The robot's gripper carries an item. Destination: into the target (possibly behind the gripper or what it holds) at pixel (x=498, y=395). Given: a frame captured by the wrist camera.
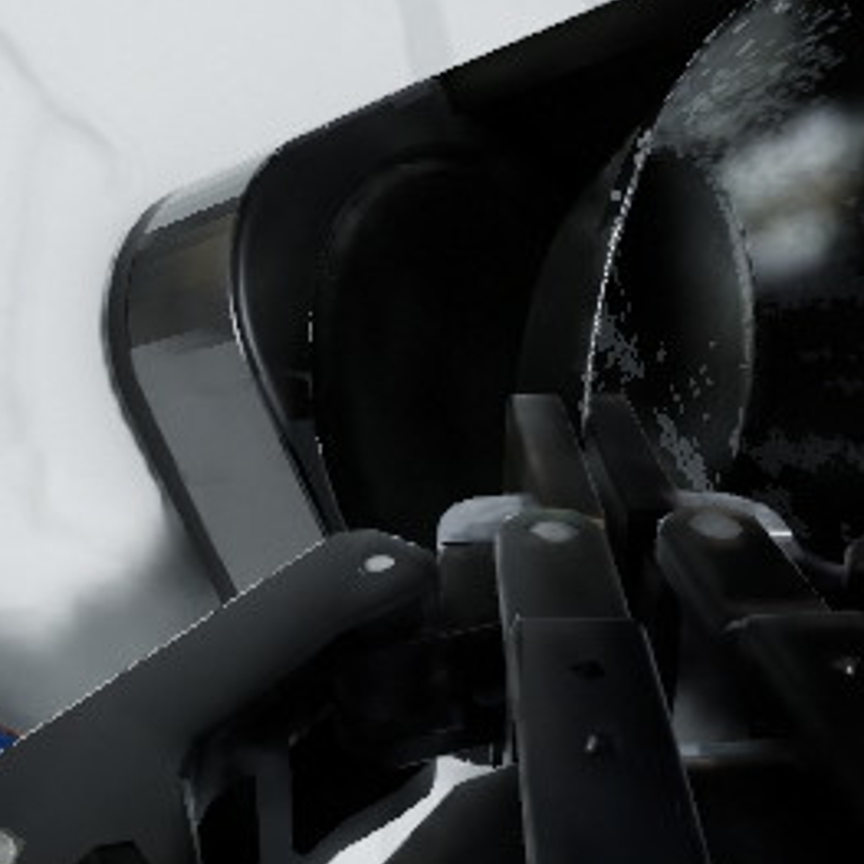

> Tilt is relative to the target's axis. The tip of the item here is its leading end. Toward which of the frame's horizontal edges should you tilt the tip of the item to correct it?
Toward the bottom edge

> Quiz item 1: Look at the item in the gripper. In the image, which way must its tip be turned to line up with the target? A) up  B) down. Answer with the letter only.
B

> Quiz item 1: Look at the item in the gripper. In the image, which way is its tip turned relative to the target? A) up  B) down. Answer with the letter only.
A

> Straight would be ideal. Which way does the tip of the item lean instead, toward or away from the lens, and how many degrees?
Away from the lens, 2°

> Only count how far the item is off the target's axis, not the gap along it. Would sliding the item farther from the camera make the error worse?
No

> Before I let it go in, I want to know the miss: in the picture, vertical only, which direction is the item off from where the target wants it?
Down
